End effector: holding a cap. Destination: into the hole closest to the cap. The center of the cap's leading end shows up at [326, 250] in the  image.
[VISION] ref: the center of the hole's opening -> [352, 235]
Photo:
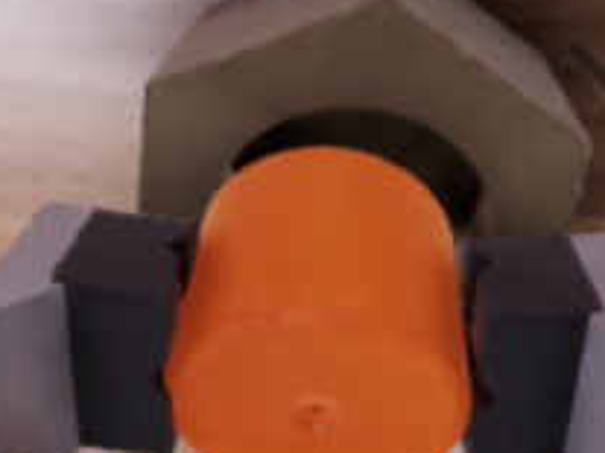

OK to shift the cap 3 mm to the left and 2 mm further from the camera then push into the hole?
No. That move goes the wrong way. Swing the cap's back end 8.5° nearer to the camera, pivoting on its leading end. Move the cap 3 mm to the right and 2 mm further from the camera. Then guide it straight in.
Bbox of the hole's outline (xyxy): [212, 107, 493, 347]
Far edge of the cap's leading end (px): [317, 337]
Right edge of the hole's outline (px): [492, 246]
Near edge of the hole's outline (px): [365, 107]
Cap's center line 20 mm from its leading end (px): [317, 382]
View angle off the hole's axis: 28.6°
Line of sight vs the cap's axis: 38.1°
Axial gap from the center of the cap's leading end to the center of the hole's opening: 8 mm
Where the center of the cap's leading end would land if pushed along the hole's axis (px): [330, 217]
